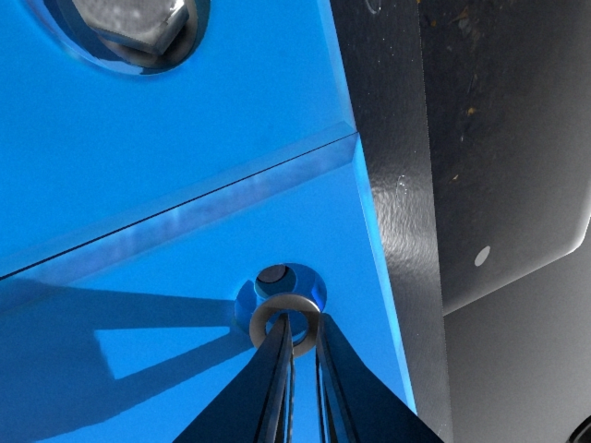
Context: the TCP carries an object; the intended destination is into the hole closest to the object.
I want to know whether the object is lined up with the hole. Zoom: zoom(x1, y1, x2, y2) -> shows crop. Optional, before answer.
zoom(200, 230, 390, 420)
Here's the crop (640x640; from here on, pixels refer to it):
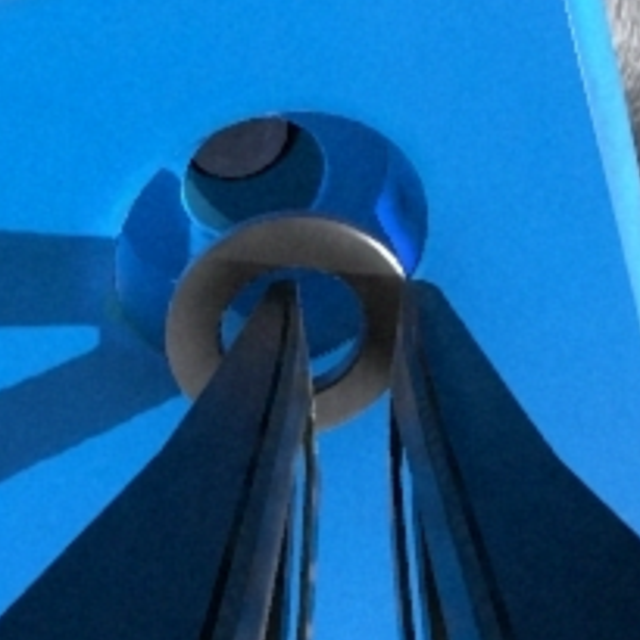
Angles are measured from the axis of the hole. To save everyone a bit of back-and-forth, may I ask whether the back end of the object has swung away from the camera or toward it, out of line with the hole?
Toward
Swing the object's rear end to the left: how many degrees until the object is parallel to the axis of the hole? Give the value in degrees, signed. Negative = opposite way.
-6
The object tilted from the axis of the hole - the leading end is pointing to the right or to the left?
Right
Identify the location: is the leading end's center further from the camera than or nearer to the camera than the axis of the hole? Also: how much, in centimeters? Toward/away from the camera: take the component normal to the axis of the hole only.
0.56 cm further
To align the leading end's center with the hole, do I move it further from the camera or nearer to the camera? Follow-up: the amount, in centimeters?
0.56 cm nearer
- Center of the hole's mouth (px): (278, 251)
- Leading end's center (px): (291, 319)
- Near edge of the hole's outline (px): (239, 122)
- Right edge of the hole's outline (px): (425, 199)
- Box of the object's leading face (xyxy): [167, 208, 410, 424]
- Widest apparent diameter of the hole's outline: 320 px
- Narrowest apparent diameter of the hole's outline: 245 px
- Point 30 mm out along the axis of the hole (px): (347, 474)
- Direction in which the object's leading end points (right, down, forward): [-0.11, -0.20, 0.97]
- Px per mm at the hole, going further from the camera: 6.2
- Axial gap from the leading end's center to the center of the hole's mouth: 0.56 cm
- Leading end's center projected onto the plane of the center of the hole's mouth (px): (281, 287)
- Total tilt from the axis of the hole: 12°
